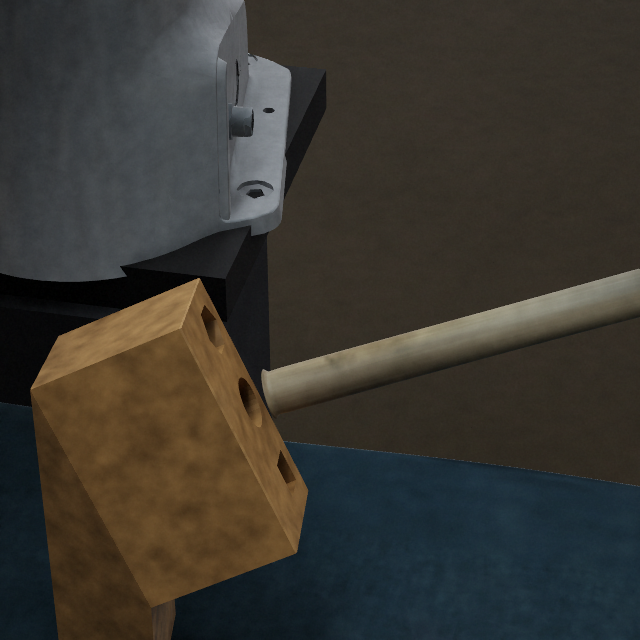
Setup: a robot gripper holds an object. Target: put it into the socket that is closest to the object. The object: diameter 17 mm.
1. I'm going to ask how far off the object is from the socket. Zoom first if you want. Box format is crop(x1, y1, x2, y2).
crop(200, 190, 490, 480)
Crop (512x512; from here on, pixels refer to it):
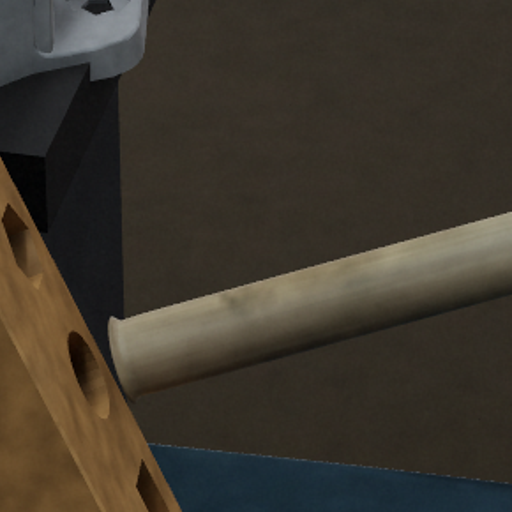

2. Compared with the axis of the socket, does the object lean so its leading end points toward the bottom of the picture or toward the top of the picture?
up

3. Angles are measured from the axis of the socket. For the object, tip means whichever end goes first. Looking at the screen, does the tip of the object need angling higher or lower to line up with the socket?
Lower

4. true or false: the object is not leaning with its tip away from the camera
true

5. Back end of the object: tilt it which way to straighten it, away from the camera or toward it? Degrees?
Toward the camera, 3°

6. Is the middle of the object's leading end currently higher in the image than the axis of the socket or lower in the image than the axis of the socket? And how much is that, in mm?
0.1 mm higher
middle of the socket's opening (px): (88, 374)
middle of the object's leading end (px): (123, 360)
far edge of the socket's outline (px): (100, 370)
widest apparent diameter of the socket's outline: 94 px
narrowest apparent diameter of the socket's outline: 25 px
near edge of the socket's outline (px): (76, 379)
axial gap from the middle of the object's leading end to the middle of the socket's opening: 7.1 mm
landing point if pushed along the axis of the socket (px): (89, 373)
